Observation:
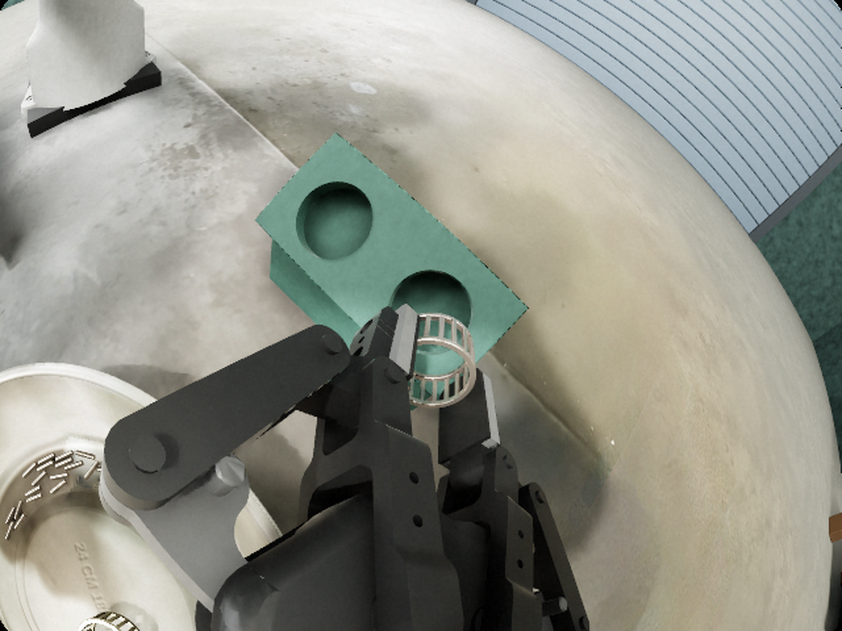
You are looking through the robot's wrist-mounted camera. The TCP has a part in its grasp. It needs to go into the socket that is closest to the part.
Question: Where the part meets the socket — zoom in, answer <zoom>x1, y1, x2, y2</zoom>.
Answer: <zoom>290, 240, 540, 490</zoom>
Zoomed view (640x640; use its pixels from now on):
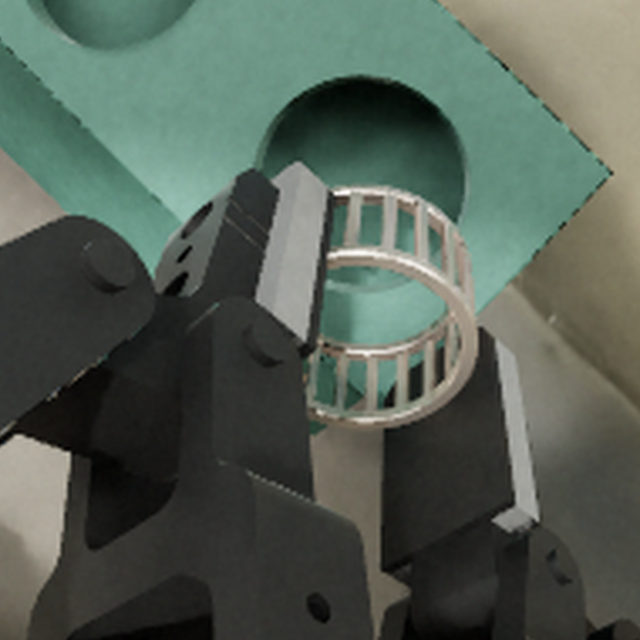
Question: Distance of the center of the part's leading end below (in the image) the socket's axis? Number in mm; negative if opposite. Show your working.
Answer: Leading end at (366, 274), socket at (360, 184)
Gap along the axis ≈ 16.9 mm
Pushed straight in, it lands at (368, 262)
Its miss has a component of 77.3 px down in the image
Scale that way ≈ 5.7 px/mm
Offset = 77.3 / 5.7 = 13.6 mm
=> 13.6
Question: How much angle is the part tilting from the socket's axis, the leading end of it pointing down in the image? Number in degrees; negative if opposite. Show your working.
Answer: Leading end at (366, 274)
10 mm back along its center line: (362, 314)
If it were straight, that would be at (364, 283)
The difference has a component of 32.2 px down in the image
At about 6.7 px/mm, that's 32.2 / 6.7 = 4.8 mm
Its rear end leans asin(4.8 / 10) = 29° that way, so its leading end points up in the image
=> -29
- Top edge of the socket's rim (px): (360, 75)
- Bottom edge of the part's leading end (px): (368, 354)
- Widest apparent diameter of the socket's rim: 219 px
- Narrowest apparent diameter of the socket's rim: 217 px
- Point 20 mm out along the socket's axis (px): (357, 189)
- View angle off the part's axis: 36°
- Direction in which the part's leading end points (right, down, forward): [0.07, -0.51, 0.85]
